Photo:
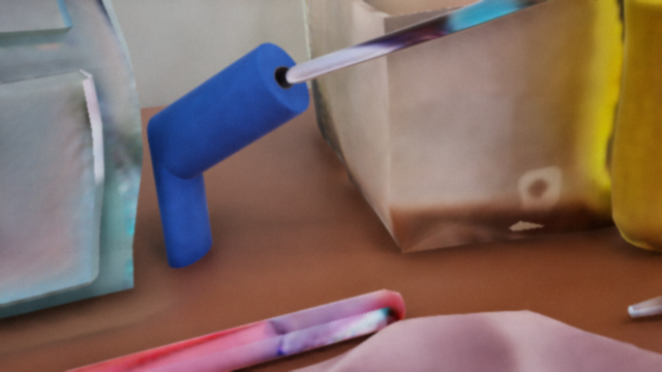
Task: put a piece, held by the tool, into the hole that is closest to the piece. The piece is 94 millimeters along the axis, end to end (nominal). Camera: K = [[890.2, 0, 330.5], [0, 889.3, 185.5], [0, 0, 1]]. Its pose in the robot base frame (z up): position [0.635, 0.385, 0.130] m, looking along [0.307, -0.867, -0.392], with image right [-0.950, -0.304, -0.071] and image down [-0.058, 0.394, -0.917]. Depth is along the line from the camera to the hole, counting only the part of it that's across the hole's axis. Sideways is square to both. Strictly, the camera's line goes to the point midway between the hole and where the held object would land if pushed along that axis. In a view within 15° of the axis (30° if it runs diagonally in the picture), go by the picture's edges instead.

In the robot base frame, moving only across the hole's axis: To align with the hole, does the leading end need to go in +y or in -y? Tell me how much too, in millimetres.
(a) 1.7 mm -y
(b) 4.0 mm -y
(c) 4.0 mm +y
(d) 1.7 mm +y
b

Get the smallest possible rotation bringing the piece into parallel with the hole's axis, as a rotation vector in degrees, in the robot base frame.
[-2, 12, -4]

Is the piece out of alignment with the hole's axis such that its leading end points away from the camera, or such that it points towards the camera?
towards

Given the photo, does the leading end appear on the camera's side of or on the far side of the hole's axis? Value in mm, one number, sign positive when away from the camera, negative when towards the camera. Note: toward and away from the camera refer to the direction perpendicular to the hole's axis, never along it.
-4.0

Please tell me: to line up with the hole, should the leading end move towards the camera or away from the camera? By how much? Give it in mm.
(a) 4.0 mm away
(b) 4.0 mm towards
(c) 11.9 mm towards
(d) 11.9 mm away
a

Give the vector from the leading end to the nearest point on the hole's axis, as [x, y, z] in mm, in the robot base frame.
[0.2, -4.0, 0.3]

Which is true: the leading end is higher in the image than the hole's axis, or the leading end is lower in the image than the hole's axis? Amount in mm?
lower, 0.6 mm

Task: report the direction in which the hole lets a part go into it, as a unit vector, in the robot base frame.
[0.86, 0.00, -0.51]

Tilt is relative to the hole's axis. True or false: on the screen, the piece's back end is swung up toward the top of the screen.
False

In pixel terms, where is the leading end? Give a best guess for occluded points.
(290, 76)

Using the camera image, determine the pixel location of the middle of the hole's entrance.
(284, 77)

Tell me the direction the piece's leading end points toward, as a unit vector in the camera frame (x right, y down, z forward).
[-0.90, 0.27, 0.35]

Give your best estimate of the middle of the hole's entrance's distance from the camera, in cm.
23.0 cm

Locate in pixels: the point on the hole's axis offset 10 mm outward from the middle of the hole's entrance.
(314, 58)

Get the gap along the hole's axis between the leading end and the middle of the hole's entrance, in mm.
3.4 mm

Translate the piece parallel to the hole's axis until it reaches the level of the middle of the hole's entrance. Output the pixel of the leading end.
(279, 83)

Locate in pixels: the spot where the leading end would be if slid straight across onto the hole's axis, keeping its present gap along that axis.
(294, 70)
